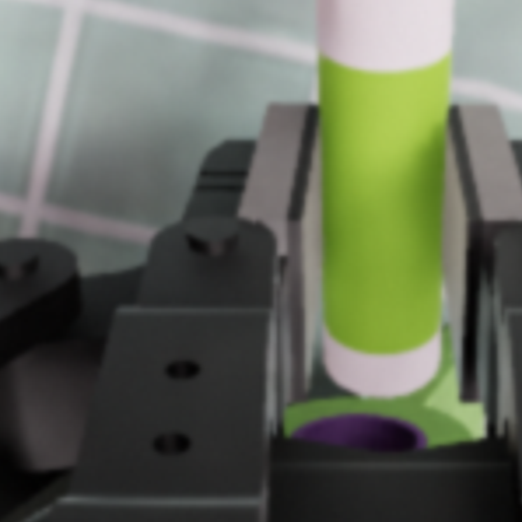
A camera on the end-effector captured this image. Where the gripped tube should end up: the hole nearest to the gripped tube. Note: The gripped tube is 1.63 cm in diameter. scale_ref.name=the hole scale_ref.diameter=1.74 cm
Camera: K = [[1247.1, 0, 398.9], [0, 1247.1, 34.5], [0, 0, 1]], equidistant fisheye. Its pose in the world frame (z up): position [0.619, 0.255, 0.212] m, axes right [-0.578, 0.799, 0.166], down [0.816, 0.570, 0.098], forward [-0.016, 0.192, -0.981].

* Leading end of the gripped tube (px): [381, 362]
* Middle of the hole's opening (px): [358, 440]
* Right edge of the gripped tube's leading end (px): [439, 361]
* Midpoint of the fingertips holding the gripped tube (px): [383, 196]
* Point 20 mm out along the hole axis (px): [358, 312]
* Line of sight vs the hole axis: 66°
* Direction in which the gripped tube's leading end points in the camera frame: [-0.01, 0.90, 0.44]
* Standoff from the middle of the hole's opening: 13.1 mm
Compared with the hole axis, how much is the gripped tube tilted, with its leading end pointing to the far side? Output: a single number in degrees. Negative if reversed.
+20
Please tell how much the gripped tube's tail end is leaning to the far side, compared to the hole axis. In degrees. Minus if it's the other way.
-20
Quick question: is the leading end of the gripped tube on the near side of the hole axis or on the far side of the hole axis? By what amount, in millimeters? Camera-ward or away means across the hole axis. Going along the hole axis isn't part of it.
1.8 mm to the near side
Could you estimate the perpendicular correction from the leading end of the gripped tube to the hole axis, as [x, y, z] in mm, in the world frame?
[1.8, -2.5, -2.2]
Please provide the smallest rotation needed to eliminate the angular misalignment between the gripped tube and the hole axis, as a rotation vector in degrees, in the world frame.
[12, -16, -3]
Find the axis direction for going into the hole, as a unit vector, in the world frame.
[0.81, 0.58, 0.00]
